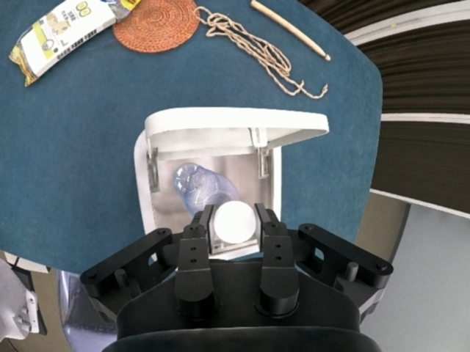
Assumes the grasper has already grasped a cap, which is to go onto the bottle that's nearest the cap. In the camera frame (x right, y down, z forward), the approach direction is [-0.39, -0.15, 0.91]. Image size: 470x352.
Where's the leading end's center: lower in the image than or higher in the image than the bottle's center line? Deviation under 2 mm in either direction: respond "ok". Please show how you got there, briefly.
Leading end at [234, 219], bottle at [219, 206]
Gap along the axis ≈ 35.3 mm
Pushed straight on, it lands at [219, 206]
Its miss has a component of 0.5 px toward the bottom of the picture
Scale that way ≈ 1.02 px/mm
Offset = 0.5 / 1.02 = 0.5 mm
=> ok
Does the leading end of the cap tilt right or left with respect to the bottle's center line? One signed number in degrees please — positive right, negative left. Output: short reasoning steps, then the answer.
Leading end at [234, 219]
10 mm back along its center line: [235, 225]
If it were straight, that would be at [240, 224]
The difference has a component of 4.8 px left
At about 1.28 px/mm, that's 4.8 / 1.28 = 3.8 mm
Its rear end leans asin(3.8 / 10) = 22° that way, so its leading end points right
=> 22
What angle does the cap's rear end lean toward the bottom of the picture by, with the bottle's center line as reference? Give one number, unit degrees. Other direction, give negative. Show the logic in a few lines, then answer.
Leading end at [234, 219]
10 mm back along its center line: [235, 225]
If it were straight, that would be at [240, 224]
The difference has a component of 0.5 px toward the bottom of the picture
At about 1.25 px/mm, that's 0.5 / 1.25 = 0.4 mm
Its rear end leans asin(0.4 / 10) = 2° that way, so its leading end points toward the top of the picture
=> 2
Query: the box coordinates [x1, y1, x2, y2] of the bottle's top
[203, 189, 234, 221]
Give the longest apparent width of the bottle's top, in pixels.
33
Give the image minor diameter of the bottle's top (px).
30
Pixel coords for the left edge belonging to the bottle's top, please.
[203, 208]
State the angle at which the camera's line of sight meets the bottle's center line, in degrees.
26
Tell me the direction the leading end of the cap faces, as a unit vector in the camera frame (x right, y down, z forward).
[-0.01, -0.21, 0.98]
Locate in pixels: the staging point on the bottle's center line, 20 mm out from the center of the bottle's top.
[227, 213]
